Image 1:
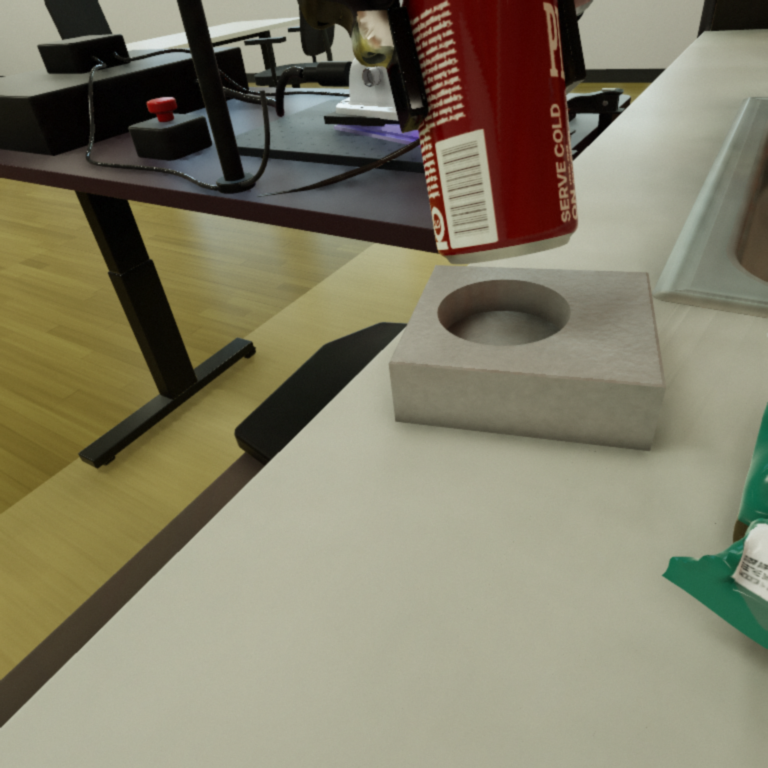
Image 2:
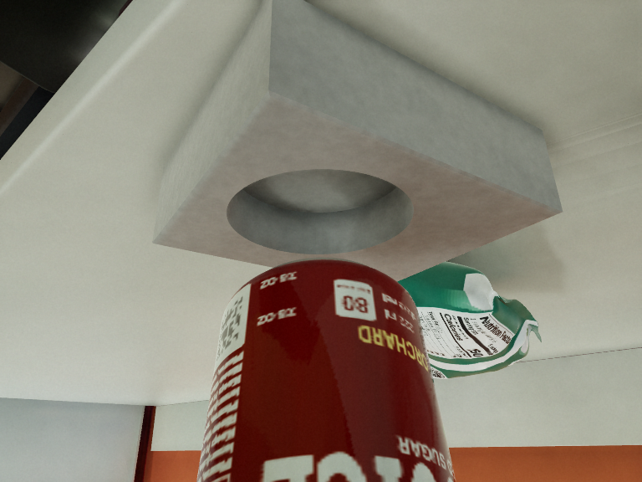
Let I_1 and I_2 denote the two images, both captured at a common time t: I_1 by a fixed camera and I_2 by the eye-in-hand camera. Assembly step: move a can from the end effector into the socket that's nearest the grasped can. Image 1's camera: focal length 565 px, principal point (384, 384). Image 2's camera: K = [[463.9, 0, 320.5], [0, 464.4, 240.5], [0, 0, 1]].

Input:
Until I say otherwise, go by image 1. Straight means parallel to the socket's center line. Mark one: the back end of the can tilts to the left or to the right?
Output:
left
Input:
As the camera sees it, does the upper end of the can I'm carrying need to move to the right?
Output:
Yes
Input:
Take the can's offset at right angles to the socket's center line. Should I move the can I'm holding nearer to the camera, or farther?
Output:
I should move it farther.
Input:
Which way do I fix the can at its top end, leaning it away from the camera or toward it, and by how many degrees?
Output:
Toward the camera, 20°
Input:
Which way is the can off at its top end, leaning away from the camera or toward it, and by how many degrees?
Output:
Away from the camera, 20°
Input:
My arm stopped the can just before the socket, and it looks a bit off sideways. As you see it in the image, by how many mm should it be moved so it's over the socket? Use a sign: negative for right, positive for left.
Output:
+1.5 mm
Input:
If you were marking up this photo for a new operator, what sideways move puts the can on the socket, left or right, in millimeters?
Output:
Left, 1.5 mm
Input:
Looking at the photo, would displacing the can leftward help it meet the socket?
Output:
Yes
